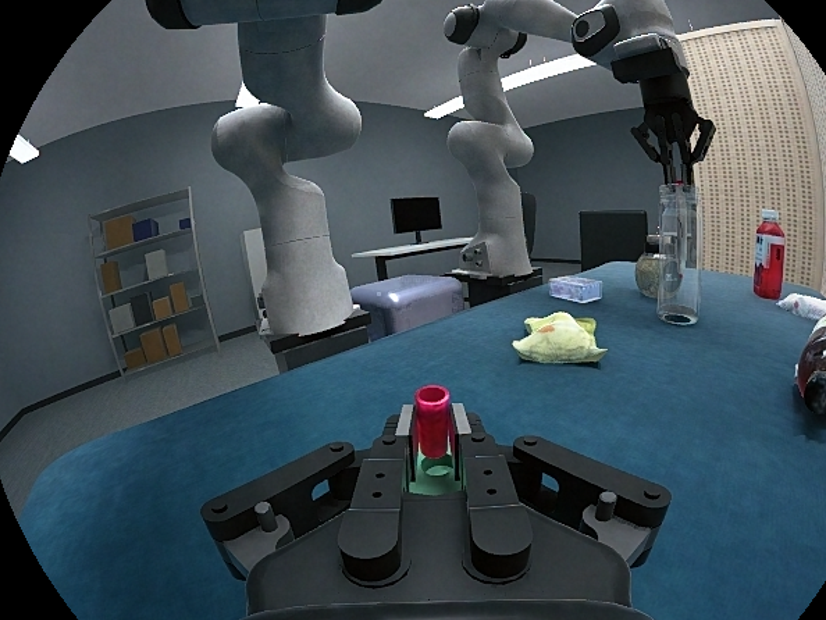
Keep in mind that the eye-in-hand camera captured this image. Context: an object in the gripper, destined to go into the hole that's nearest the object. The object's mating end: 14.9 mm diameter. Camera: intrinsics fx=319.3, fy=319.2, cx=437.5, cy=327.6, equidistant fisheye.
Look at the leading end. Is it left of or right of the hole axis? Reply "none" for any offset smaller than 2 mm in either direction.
none
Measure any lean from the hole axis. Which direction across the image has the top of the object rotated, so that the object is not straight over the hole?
Right
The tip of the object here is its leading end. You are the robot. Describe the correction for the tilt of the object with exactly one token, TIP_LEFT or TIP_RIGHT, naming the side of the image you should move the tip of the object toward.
TIP_RIGHT
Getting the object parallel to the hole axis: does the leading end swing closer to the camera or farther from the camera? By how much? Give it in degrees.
Closer, 6 degrees
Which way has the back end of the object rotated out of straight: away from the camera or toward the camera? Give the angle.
Toward the camera, 6°
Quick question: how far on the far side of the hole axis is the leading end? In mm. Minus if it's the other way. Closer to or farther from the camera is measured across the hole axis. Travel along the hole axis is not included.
-4.1
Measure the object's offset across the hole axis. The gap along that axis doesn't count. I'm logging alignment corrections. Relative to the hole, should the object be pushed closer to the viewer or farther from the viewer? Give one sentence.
It should be pushed farther from the viewer.
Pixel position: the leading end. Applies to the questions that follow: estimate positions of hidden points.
(434, 449)
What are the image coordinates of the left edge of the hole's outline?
(420, 465)
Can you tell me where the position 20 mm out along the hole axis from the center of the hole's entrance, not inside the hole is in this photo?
(433, 435)
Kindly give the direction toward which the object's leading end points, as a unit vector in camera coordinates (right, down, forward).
[0.02, 0.92, 0.38]
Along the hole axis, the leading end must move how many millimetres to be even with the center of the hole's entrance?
13.9 mm
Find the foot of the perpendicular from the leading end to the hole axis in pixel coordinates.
(435, 444)
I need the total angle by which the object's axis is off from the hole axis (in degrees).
7 degrees
